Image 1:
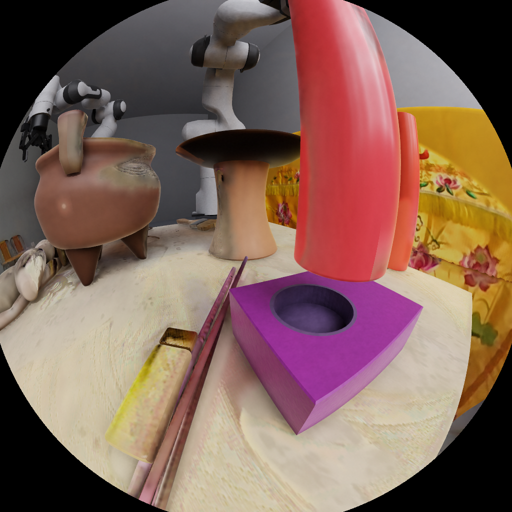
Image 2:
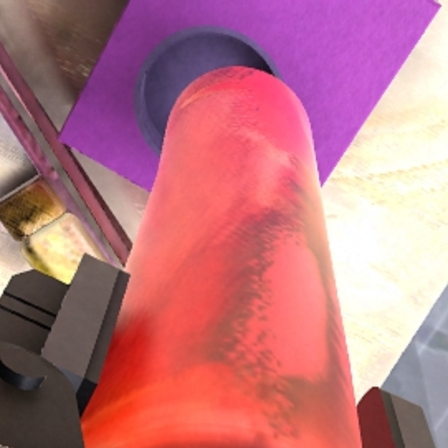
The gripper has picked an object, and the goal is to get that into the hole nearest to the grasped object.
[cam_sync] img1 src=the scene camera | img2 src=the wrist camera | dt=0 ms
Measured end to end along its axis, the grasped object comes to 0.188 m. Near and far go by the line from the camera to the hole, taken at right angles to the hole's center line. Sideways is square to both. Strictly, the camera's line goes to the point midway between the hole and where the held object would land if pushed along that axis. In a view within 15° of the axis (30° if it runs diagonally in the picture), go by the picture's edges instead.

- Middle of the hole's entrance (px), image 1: (314, 304)
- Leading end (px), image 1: (339, 262)
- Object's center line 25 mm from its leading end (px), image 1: (346, 196)
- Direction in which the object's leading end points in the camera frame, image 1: [-0.01, 0.95, 0.32]
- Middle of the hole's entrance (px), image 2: (209, 104)
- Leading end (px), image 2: (238, 138)
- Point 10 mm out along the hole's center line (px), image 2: (208, 113)
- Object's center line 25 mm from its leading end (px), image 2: (235, 165)
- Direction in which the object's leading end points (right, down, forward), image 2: [0.09, -0.46, 0.88]
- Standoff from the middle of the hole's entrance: 24 mm
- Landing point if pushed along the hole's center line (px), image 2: (241, 114)
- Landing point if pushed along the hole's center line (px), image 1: (329, 313)

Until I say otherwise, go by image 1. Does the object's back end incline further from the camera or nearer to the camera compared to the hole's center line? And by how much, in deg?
1° further

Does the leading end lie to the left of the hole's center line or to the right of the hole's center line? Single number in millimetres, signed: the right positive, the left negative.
8

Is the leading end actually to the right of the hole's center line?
Yes

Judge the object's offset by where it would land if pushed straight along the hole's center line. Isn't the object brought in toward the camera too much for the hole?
Yes

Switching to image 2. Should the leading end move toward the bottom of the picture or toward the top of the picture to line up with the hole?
Up
